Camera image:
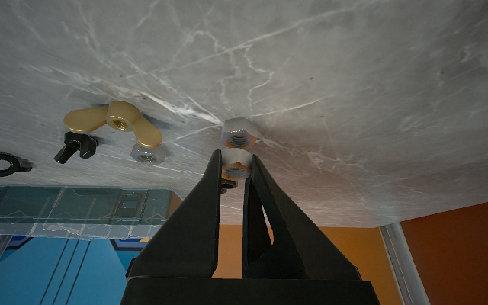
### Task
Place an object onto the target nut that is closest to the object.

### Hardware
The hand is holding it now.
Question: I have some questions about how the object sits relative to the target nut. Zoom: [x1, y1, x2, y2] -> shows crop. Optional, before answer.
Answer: [180, 110, 280, 210]
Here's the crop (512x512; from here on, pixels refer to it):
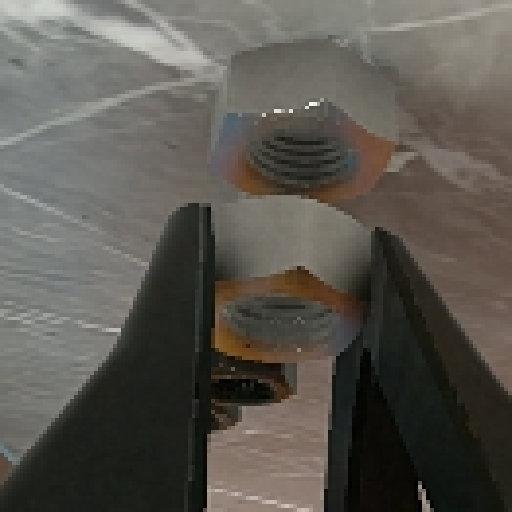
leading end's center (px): (281, 243)
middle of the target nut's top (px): (300, 164)
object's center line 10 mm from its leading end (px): (278, 310)
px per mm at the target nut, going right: 7.3
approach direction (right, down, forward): [0.01, -0.87, 0.49]
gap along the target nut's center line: 11 mm
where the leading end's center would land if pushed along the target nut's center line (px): (284, 172)
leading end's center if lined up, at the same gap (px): (298, 235)
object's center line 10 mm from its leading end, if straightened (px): (279, 313)

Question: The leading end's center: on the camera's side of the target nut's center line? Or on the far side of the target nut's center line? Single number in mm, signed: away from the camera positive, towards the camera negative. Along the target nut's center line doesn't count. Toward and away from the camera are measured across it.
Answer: 2

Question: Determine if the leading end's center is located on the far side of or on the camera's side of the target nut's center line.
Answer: far side
